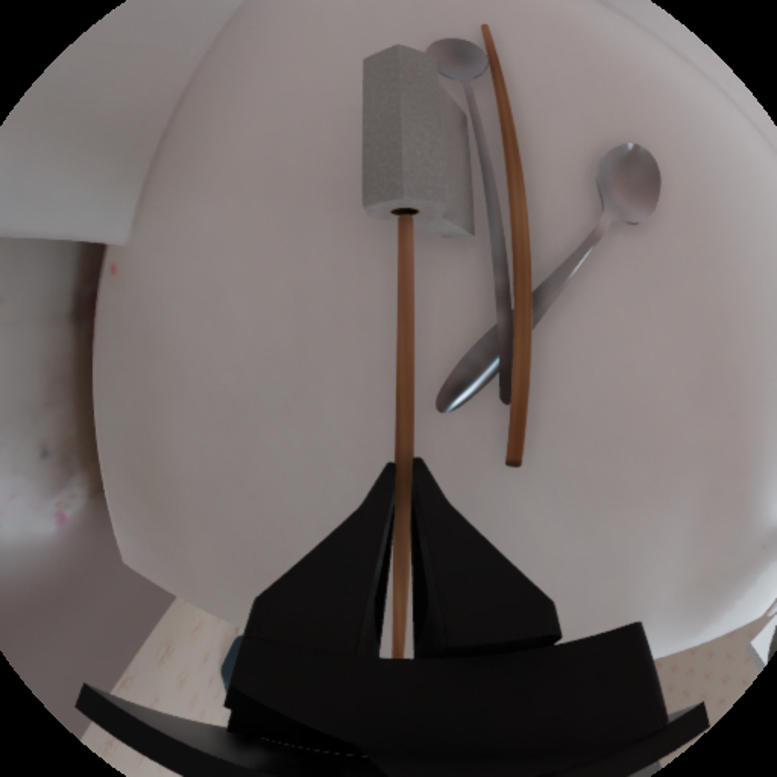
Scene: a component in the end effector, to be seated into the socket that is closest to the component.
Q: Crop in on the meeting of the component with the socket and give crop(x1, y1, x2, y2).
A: crop(310, 170, 470, 330)
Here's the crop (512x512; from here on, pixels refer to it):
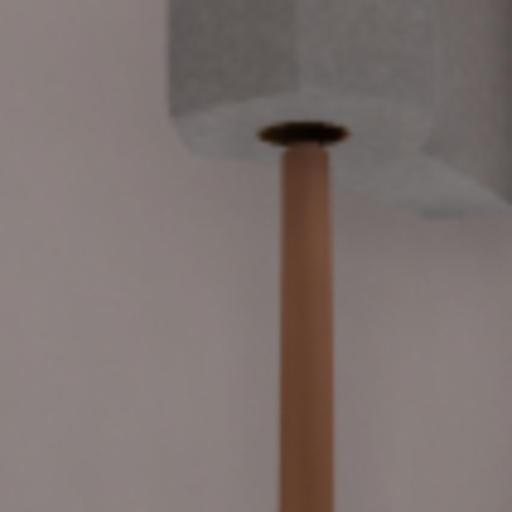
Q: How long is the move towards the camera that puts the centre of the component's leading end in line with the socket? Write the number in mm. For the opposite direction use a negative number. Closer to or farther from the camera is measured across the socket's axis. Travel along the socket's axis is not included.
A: -1.6
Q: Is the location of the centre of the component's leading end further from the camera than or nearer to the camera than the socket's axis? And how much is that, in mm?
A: nearer, 1.6 mm
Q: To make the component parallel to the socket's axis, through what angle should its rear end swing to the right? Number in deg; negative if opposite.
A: 1
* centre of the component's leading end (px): (305, 146)
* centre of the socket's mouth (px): (303, 134)
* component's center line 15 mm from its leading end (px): (306, 297)
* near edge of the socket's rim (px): (303, 122)
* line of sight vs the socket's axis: 73°
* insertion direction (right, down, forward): [-0.01, -0.97, -0.25]
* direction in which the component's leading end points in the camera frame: [0.00, -0.96, -0.29]
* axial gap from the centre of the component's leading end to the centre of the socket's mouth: 1.7 mm
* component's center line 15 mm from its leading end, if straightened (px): (308, 296)
